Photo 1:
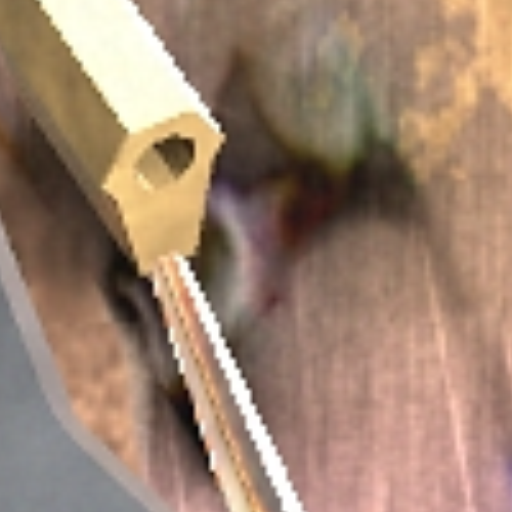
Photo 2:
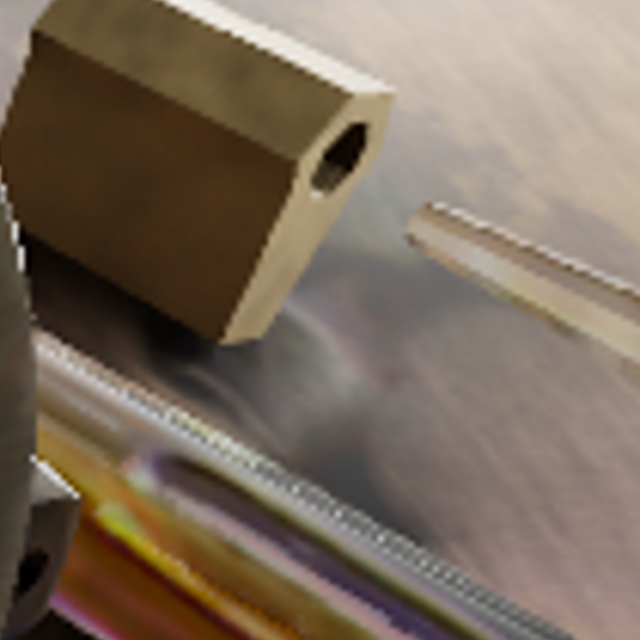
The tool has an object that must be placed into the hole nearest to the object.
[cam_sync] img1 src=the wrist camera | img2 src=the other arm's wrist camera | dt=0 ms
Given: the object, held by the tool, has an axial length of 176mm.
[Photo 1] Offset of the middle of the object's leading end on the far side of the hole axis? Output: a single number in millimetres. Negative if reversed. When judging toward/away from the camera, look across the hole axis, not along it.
-3.2
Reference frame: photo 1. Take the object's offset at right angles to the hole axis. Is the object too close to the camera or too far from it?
Too close
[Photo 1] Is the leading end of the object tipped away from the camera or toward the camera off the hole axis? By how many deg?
Away, 8 deg
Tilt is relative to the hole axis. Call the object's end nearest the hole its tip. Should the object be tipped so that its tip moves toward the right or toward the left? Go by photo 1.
Its tip should move toward the left.
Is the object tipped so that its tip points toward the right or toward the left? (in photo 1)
Its tip points toward the right.
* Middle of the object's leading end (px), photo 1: [168, 266]
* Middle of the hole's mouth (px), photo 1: [164, 162]
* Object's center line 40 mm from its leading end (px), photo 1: [252, 484]
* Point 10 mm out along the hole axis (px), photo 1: [197, 210]
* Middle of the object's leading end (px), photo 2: [422, 223]
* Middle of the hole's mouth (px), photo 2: [339, 160]
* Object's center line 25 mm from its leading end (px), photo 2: [595, 310]
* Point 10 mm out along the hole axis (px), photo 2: [407, 194]
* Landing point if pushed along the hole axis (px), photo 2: [305, 162]
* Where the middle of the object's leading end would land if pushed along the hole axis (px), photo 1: [112, 183]
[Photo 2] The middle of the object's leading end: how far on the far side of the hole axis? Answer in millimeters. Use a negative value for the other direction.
-9.1
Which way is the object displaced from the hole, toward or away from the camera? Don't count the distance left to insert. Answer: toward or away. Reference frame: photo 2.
toward
